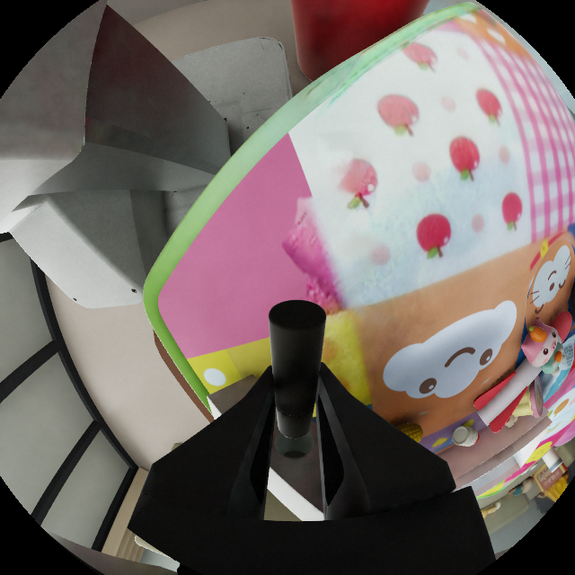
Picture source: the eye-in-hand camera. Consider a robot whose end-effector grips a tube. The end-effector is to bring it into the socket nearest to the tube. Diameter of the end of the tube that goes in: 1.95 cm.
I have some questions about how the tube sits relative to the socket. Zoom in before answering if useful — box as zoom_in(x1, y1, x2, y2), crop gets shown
zoom_in(170, 240, 390, 460)
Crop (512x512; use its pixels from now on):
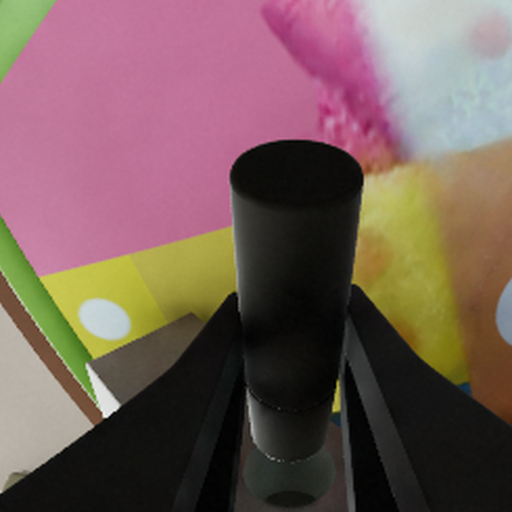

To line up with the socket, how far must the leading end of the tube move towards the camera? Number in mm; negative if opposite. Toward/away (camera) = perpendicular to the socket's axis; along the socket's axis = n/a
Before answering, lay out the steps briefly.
Leading end at [289, 432], socket at [289, 470]
Gap along the axis ≈ 17.2 mm
Pushed straight in, it lands at [290, 469]
Its miss has a component of 0.9 px away from the camera
Scale that way ≈ 3.04 px/mm
Offset = 0.9 / 3.04 = 0.3 mm
Answer: +0.3
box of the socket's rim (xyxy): [243, 435, 335, 507]
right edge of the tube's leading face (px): [327, 431]
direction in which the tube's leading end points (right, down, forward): [0.00, 0.90, 0.43]
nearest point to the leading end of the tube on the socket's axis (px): [288, 433]
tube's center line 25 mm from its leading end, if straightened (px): [288, 363]
